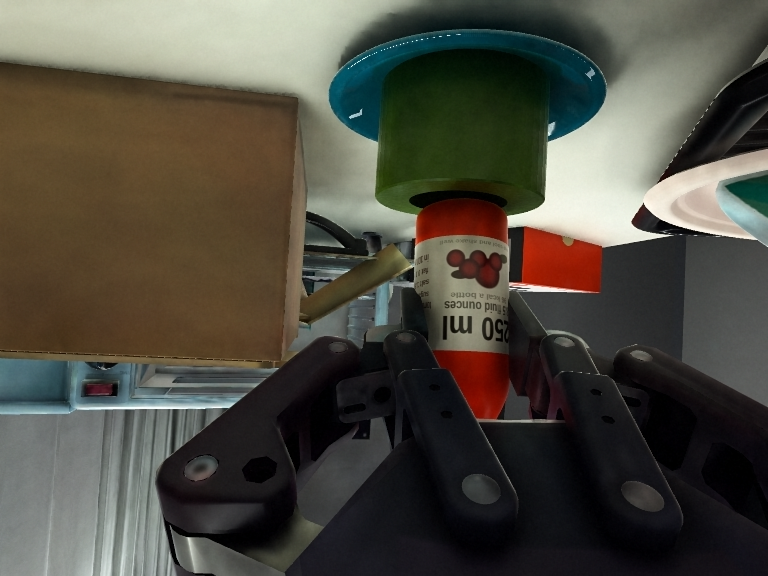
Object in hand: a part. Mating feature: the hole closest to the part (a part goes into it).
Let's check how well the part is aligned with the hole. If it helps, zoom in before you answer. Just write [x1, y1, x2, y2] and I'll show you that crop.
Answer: [340, 160, 640, 460]
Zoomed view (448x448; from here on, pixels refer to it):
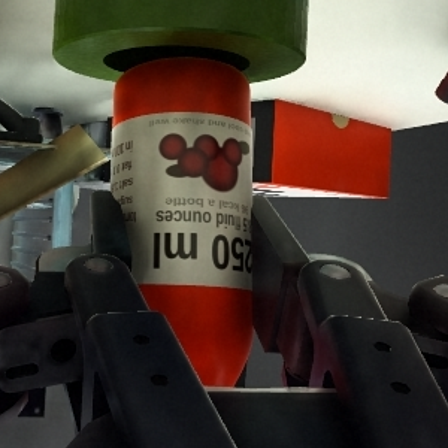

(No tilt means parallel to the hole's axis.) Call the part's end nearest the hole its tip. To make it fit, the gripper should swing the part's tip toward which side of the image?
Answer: Right

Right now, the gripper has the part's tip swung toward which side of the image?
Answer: Left

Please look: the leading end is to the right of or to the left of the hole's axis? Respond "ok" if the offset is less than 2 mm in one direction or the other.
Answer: ok

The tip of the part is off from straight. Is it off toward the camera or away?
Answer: away

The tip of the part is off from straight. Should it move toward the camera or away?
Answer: toward

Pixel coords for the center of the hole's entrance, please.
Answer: (175, 63)

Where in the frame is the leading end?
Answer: (181, 78)

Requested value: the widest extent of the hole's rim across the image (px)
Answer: 147

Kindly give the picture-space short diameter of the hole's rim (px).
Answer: 33

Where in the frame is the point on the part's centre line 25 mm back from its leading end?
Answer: (180, 175)

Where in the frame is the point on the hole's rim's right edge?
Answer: (249, 65)

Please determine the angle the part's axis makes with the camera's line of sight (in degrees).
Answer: 69

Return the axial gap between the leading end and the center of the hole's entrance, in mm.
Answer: 2.9

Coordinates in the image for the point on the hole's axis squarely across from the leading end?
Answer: (174, 75)

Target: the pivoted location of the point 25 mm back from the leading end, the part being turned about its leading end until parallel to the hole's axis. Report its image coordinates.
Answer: (175, 177)

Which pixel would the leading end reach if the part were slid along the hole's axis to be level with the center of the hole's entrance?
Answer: (181, 66)
